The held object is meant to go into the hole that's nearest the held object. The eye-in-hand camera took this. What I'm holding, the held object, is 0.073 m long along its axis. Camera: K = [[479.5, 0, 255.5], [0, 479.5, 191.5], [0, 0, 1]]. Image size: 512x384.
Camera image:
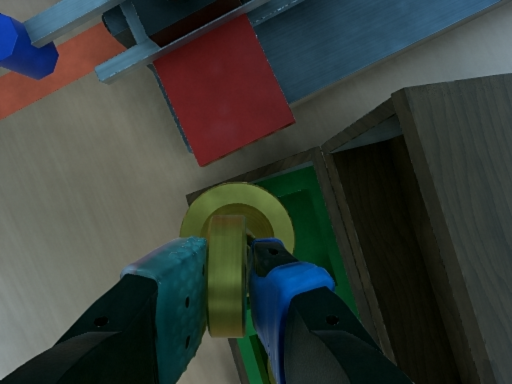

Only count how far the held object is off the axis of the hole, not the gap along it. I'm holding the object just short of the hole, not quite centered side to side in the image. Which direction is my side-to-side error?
Leftward.

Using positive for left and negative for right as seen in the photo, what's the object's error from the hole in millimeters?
+8.9 mm

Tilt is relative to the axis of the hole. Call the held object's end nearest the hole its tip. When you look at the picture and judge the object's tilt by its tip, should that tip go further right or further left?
The tip should go further right.

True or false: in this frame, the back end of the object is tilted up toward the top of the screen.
False

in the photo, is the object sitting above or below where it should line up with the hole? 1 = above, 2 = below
1

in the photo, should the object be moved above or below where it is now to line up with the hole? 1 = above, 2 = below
2

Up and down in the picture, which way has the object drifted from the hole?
Up
